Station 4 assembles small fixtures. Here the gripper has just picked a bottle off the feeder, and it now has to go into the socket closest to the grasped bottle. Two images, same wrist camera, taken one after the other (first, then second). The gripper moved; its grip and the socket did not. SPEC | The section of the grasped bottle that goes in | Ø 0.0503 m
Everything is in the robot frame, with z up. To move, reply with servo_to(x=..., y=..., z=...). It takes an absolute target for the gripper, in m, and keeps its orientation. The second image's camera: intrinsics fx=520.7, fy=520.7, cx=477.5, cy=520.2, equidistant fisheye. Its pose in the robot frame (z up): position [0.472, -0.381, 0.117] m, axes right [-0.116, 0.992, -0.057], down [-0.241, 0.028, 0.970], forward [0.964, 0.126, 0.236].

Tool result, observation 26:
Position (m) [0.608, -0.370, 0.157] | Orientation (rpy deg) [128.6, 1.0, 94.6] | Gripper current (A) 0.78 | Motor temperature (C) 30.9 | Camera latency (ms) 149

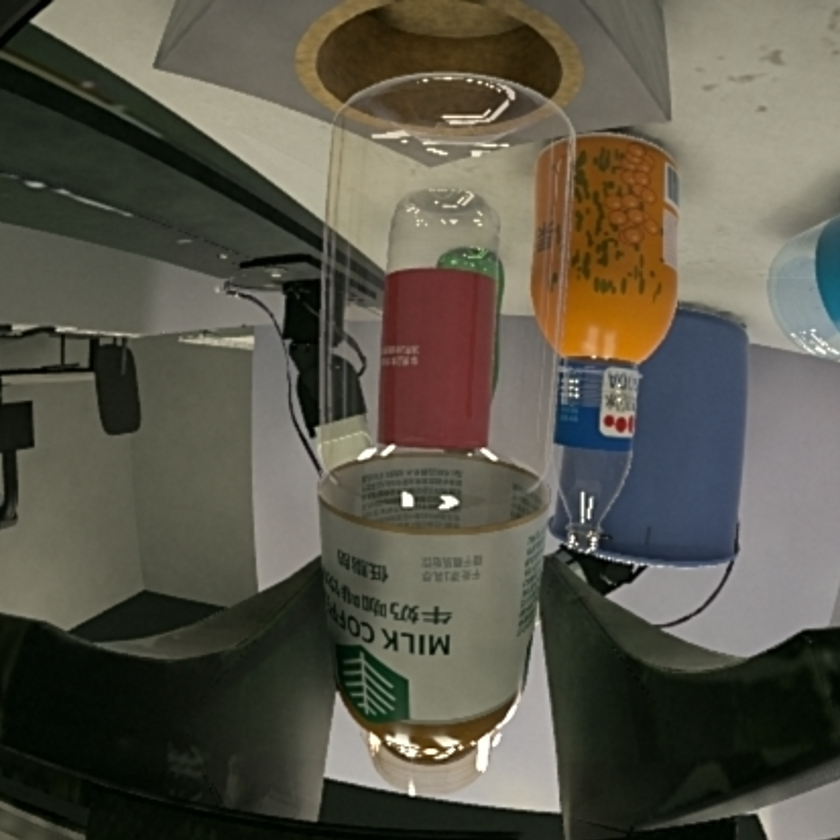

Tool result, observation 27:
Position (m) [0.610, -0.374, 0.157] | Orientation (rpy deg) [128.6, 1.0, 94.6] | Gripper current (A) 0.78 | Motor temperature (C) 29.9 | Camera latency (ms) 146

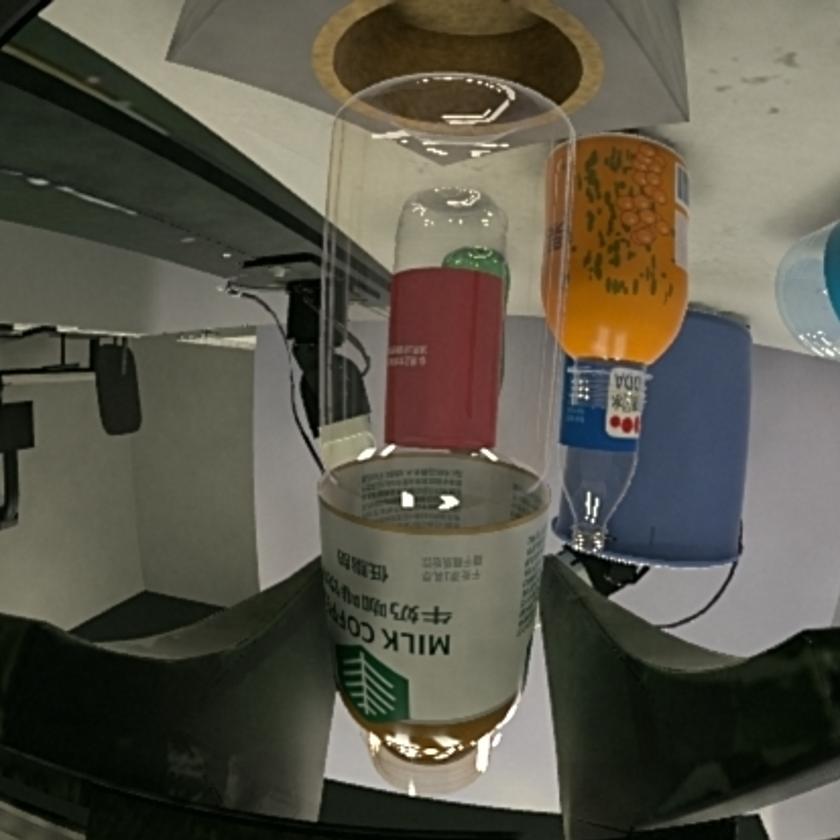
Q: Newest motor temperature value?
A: 29.9 C
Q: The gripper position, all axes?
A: [0.610, -0.374, 0.157]
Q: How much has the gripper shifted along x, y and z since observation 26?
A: [0.002, -0.004, 0.000]
